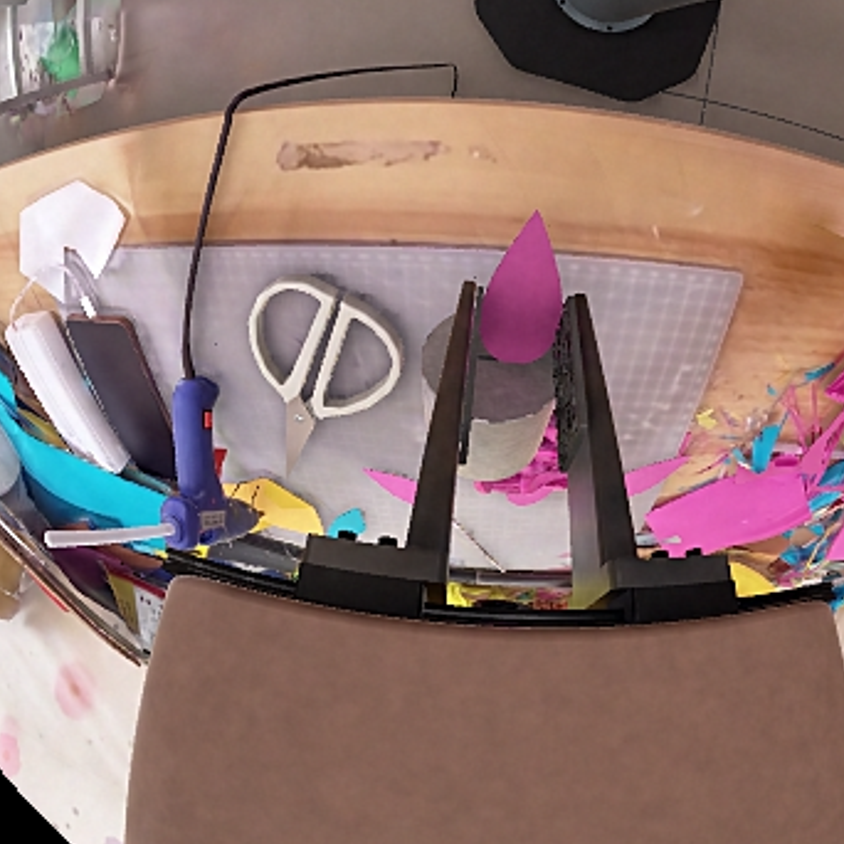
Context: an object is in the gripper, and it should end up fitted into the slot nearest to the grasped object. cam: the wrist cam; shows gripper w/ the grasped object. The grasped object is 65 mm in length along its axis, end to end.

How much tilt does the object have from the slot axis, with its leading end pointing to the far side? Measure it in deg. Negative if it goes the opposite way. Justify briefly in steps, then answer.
If it were straight, the object would be seen about 37° from end-on
It's seen about 39° from end-on
Its tail end leans 39 - 37 = 2° to the far side, so its leading end points to the near side
So: -2

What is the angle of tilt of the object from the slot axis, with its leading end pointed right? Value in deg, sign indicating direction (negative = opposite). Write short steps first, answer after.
Leading end at (513, 362)
50 mm back along its center line: (530, 253)
If it were straight, that would be at (534, 257)
The difference has a component of 3.7 px left
At about 3.54 px/mm, that's 3.7 / 3.54 = 1.0 mm
Its tail end leans asin(1.0 / 50) = 1° that way, so its leading end points right
So: 1

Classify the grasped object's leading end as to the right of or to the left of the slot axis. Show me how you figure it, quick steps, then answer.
Leading end at (513, 362), slot at (493, 358)
Gap along the axis ≈ 2.6 mm
Pushed straight in, it lands at (512, 366)
Its miss has a component of 20.1 px right
Scale that way ≈ 2.73 px/mm
Offset = 20.1 / 2.73 = 7.4 mm
So: Right
